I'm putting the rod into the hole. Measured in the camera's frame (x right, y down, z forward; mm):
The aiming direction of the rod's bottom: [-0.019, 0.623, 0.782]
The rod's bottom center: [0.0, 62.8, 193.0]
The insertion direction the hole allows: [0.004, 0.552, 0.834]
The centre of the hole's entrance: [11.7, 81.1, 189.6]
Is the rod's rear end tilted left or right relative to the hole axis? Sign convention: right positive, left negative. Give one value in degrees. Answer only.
+1
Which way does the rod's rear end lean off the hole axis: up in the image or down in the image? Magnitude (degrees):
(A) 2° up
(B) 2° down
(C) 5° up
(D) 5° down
C
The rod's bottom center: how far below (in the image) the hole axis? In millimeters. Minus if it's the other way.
-17.1
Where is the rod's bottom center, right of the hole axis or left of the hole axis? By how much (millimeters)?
left, 11.7 mm
